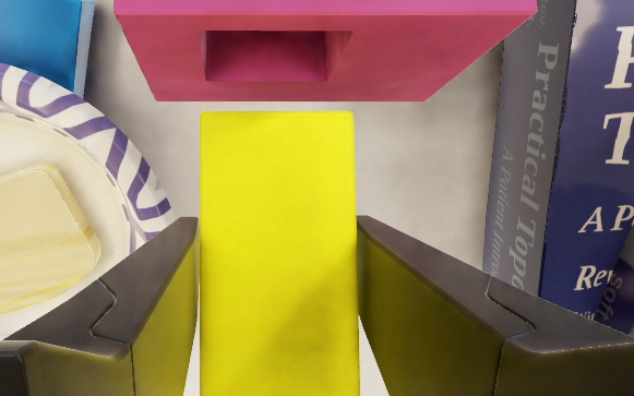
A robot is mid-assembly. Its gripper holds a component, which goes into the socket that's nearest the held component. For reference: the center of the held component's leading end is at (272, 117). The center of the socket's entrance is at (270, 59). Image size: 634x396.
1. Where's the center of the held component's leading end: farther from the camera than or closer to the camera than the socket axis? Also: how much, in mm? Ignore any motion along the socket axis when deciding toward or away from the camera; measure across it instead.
closer, 1.9 mm

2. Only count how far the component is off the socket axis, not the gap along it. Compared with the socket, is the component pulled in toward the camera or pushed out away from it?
Pulled in

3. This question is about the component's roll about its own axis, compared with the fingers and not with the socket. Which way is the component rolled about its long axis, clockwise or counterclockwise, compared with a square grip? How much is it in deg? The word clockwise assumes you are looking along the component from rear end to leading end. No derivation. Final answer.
counterclockwise, 1°

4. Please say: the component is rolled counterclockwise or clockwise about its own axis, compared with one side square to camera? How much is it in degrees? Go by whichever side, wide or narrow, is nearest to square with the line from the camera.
clockwise, 4°

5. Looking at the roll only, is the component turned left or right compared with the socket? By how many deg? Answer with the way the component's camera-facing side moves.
left, 1°

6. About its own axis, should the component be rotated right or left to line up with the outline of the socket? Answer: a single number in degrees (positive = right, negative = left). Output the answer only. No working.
+1

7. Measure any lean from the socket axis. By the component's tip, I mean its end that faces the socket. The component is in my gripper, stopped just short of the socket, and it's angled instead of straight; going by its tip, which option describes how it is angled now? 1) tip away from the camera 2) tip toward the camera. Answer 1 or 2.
2

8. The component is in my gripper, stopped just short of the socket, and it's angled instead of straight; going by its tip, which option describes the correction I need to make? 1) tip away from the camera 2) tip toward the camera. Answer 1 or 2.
1

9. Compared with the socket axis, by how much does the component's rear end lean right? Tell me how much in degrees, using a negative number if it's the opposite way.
-1

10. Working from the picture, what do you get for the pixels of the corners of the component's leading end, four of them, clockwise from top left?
(199, 110), (355, 110), (328, 123), (207, 123)

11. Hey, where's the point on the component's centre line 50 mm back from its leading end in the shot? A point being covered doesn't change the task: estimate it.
(273, 352)

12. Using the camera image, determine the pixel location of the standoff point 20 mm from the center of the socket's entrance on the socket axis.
(271, 144)

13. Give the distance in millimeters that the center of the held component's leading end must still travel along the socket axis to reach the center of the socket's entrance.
14.4 mm

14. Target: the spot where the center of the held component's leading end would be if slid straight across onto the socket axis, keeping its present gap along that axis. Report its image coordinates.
(271, 120)

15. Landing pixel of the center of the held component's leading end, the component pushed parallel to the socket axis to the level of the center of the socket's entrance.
(270, 56)

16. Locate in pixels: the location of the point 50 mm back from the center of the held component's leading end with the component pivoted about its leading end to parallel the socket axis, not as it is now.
(276, 365)
